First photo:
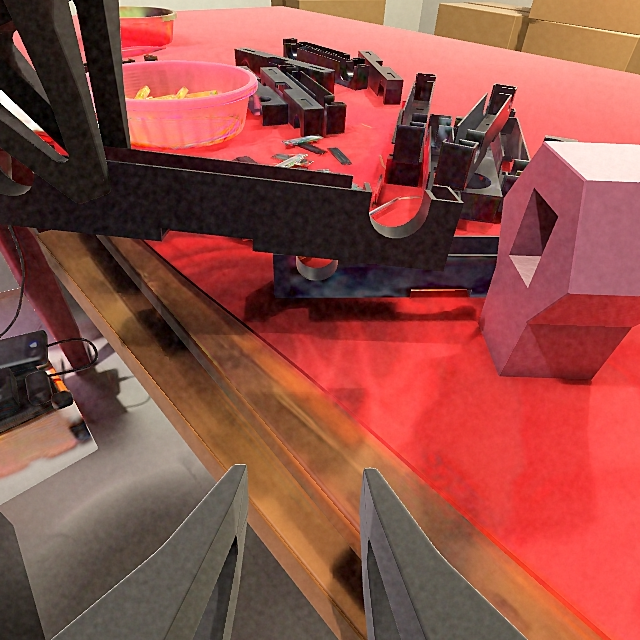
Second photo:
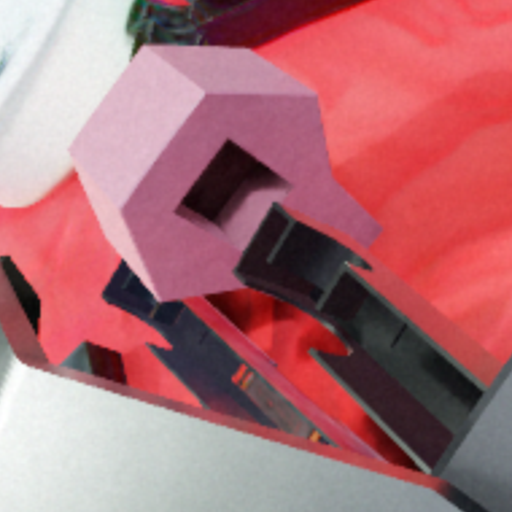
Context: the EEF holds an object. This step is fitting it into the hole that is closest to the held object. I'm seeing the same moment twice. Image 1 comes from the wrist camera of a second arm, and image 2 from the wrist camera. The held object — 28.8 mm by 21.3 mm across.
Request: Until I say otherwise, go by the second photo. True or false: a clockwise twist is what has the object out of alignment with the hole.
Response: False

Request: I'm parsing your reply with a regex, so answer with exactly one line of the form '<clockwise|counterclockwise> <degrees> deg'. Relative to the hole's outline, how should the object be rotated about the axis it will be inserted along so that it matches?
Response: clockwise 8 deg

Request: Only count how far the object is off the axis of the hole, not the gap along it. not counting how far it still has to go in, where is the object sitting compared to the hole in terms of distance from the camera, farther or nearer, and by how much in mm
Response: nearer, 2 mm

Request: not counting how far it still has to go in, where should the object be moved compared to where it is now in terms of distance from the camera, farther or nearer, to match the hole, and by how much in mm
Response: farther, 2 mm

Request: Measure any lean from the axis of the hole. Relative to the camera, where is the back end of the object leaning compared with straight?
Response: Toward the camera

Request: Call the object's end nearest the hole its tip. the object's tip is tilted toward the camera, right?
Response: no

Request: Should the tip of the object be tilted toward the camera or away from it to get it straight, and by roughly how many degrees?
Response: Toward the camera, 5°
